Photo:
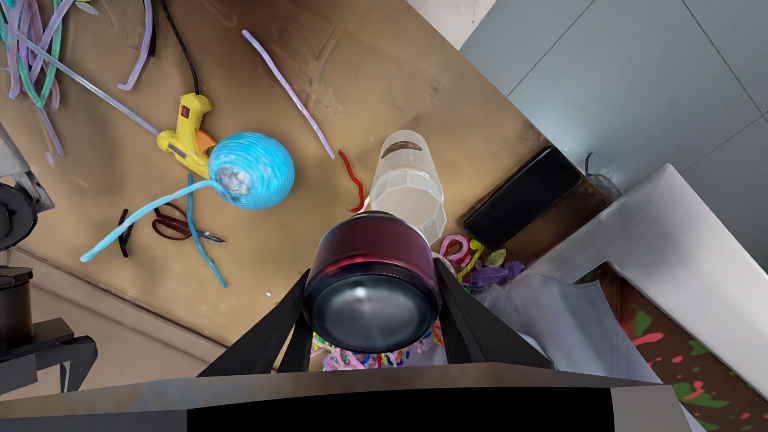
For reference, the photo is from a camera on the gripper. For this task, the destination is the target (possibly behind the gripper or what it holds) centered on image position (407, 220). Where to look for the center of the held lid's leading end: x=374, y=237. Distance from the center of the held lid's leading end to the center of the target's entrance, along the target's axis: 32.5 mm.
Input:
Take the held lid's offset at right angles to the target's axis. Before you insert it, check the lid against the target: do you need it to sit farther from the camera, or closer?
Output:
Farther
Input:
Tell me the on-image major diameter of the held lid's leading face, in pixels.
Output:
67 px
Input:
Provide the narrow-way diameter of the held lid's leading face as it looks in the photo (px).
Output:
54 px
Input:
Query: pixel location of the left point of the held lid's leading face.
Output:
x=341, y=237
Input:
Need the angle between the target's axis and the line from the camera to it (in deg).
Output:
29.0°
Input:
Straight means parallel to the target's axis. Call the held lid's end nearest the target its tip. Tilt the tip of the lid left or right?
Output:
Right
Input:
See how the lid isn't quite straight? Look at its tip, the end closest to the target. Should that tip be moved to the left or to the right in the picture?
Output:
Right
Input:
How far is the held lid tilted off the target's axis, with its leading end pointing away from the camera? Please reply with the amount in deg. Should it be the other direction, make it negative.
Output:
-3.1
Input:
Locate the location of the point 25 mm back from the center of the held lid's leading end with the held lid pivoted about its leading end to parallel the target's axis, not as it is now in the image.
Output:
x=371, y=260
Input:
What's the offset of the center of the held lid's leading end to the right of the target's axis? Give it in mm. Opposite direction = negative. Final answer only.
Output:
-23.3
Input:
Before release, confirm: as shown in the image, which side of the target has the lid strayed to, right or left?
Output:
Left
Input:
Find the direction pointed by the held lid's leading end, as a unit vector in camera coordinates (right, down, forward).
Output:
[-0.01, -0.52, 0.86]
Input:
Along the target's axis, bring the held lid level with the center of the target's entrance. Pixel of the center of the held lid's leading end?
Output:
x=378, y=215
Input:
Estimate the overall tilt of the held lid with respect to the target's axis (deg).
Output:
5.0°
